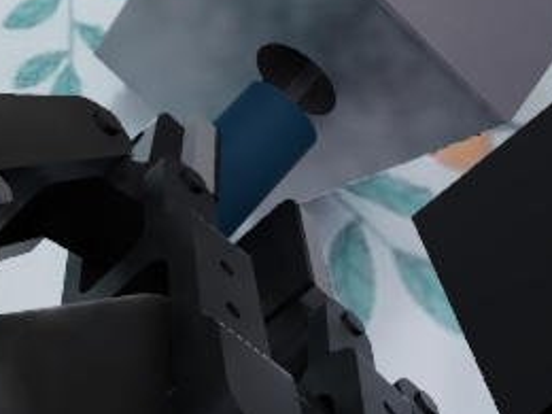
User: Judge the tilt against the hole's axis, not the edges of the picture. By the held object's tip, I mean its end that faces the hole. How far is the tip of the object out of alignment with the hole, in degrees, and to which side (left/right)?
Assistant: 2 degrees, right

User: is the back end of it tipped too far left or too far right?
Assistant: left

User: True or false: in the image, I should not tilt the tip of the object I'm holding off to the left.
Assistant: False

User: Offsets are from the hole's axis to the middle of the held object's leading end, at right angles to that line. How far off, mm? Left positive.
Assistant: -2.7 mm

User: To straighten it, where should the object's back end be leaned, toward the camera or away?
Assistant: It should be leaned toward the camera.
